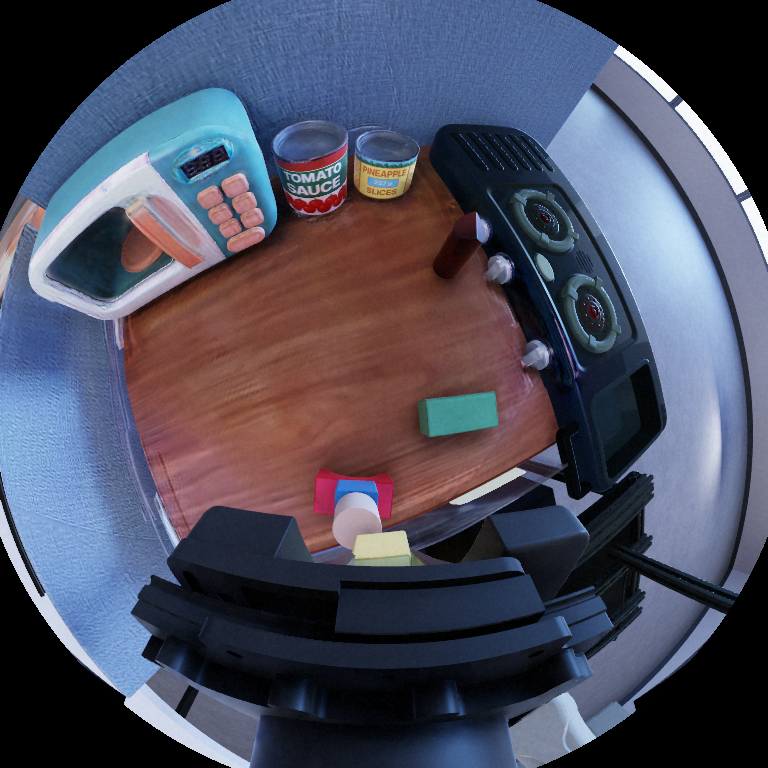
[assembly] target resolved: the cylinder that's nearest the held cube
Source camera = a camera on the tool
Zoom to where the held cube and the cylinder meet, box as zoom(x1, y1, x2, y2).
zoom(280, 450, 460, 630)
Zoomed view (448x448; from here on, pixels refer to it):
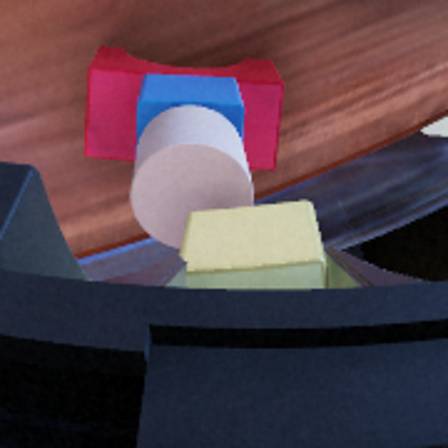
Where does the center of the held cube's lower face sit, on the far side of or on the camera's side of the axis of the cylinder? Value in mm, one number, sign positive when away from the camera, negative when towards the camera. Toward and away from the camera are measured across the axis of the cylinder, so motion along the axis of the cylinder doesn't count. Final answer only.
15.9
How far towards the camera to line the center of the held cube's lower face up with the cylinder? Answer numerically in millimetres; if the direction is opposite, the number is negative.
15.9
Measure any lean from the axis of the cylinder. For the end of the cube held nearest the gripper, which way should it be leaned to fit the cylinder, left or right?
right
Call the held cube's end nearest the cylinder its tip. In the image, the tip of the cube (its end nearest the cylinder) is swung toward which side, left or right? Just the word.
right
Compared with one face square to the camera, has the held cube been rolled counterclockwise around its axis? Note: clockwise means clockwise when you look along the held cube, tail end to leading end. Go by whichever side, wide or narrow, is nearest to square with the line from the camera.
yes
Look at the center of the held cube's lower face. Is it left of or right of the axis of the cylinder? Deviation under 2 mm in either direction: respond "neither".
right
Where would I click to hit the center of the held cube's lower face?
[256, 261]
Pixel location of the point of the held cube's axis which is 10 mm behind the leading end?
[256, 283]
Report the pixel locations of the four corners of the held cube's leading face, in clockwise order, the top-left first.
[184, 210], [312, 197], [325, 306], [204, 318]
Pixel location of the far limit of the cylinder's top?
[200, 251]
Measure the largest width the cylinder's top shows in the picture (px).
124
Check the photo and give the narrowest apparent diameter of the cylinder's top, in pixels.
107
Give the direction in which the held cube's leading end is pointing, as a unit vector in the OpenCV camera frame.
[0.00, 0.07, 1.00]
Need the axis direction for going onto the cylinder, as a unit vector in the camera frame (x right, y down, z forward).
[-0.11, 0.08, 0.99]
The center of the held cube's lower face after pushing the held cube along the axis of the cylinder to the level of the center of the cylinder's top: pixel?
[254, 249]
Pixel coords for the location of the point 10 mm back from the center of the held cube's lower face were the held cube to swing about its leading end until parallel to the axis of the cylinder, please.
[261, 282]
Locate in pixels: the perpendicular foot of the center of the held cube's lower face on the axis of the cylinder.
[192, 209]
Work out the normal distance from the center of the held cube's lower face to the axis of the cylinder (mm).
20.3
